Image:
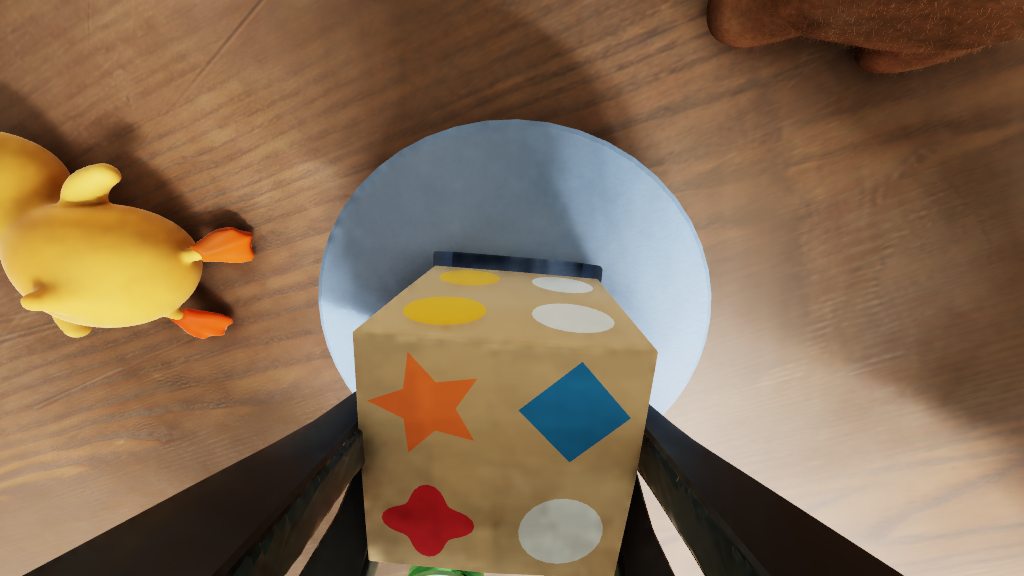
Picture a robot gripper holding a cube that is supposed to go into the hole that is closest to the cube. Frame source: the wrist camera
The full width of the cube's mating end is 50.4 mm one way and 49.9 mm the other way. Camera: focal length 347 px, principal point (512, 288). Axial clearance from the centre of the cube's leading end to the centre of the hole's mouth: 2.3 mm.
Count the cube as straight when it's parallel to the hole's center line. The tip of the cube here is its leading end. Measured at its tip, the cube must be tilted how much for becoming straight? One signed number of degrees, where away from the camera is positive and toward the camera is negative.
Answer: -5.7°

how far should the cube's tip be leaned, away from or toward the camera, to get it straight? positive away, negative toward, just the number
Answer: -5.7°

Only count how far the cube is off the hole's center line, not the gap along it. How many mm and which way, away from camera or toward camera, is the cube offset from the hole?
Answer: 3.3 mm away from the camera.

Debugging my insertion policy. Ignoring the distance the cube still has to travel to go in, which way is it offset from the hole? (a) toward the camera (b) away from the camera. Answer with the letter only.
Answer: b

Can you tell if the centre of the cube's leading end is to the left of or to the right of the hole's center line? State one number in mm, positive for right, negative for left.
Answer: -0.2

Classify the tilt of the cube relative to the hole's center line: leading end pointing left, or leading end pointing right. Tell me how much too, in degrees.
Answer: left, 0.2 deg

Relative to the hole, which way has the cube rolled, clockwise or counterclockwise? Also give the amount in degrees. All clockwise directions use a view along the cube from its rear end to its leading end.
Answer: counterclockwise, 0.8 deg
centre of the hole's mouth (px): (510, 333)
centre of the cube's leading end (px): (509, 346)
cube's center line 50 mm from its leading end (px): (499, 470)
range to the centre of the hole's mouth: 11.1 cm
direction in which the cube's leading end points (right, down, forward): [0.03, -0.28, 0.96]
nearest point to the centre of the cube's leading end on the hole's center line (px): (510, 337)
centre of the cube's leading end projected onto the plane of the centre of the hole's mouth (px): (509, 342)
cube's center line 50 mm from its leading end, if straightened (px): (496, 491)
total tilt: 5.7 deg
